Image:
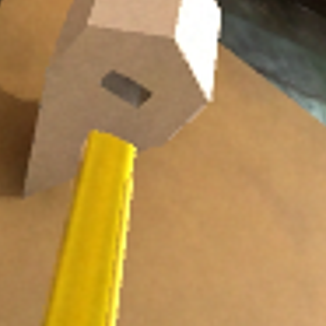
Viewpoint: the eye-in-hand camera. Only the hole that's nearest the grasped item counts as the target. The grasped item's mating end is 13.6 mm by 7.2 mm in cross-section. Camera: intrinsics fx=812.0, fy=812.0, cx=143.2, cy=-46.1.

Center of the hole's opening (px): (126, 88)
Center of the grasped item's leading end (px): (109, 145)
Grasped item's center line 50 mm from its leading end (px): (81, 292)
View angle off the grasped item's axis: 37 deg
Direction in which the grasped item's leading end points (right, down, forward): [0.08, -0.40, 0.91]
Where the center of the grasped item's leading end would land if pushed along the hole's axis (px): (123, 90)
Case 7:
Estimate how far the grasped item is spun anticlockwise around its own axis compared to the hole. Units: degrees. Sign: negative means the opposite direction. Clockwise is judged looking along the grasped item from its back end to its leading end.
13
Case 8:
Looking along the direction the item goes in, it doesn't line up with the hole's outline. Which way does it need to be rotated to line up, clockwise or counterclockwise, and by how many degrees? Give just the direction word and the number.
clockwise 13
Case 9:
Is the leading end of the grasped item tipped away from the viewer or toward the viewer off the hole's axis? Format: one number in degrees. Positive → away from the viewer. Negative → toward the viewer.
8
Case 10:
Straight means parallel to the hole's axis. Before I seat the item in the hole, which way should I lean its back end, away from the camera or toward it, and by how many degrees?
Away from the camera, by 8 degrees.
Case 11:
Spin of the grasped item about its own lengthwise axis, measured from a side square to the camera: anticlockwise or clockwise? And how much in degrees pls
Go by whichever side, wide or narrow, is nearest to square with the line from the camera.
Clockwise, 12 deg
